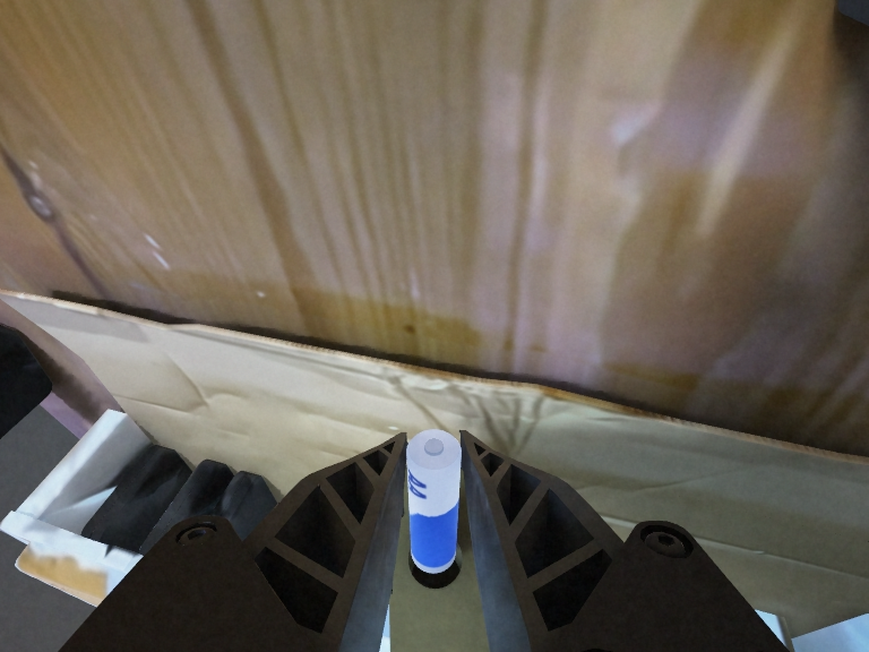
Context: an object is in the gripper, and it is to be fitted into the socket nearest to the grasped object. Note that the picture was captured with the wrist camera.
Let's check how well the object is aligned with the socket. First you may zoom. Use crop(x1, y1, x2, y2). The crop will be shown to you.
crop(360, 400, 540, 580)
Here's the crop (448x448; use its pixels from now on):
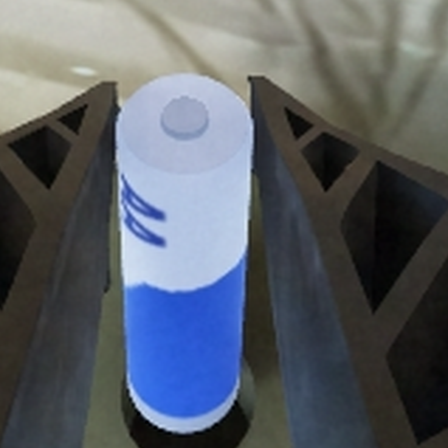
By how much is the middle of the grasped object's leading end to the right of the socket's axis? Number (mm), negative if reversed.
-0.5
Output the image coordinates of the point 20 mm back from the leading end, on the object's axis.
(184, 287)
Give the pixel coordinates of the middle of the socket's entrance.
(187, 394)
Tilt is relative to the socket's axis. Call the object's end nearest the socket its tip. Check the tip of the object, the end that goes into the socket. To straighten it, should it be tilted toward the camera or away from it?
Away from it
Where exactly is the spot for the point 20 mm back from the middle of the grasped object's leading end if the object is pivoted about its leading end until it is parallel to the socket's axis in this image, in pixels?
(180, 319)
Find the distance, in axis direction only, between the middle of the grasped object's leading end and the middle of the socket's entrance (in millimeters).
5.5
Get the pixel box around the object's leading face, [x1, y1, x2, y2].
[127, 327, 239, 437]
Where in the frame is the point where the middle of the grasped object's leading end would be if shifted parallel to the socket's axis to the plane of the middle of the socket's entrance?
(184, 394)
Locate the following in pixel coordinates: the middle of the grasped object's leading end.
(183, 379)
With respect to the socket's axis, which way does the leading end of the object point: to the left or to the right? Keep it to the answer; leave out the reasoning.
left
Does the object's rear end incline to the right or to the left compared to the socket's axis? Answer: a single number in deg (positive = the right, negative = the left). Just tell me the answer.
+1.7
